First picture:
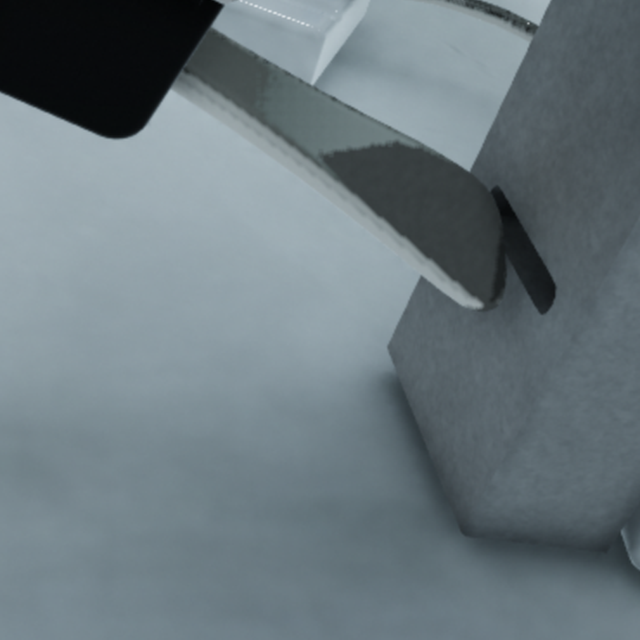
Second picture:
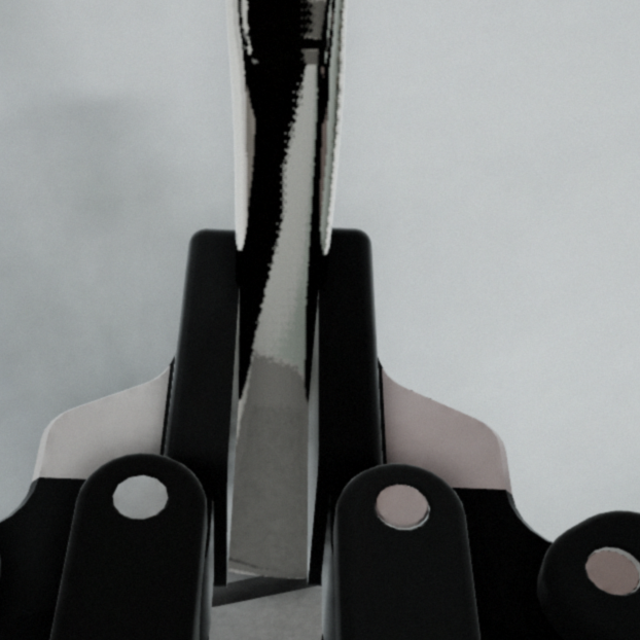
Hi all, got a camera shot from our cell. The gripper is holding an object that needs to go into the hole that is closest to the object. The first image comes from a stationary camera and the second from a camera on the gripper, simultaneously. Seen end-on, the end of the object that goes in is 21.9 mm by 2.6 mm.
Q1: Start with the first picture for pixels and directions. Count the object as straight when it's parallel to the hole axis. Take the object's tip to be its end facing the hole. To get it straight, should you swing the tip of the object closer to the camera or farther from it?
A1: closer
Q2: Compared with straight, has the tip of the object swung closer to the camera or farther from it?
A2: farther
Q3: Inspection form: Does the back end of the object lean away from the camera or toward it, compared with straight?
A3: The back end leans 6.0° toward the camera.
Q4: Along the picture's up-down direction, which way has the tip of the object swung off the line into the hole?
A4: Downward
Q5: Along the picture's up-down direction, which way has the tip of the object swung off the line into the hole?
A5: Downward
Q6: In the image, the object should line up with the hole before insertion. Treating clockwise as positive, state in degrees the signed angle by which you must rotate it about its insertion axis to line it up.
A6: -16.8°
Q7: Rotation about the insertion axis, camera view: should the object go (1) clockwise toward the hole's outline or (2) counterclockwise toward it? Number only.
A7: 2
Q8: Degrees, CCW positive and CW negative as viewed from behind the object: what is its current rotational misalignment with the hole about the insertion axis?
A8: -16.8°
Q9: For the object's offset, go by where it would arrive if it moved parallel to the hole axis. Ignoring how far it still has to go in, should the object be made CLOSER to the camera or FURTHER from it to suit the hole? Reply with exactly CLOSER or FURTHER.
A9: FURTHER
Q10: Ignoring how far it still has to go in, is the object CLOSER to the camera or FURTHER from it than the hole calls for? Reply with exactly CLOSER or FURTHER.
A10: CLOSER
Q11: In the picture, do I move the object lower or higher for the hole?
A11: Move it higher in the picture.
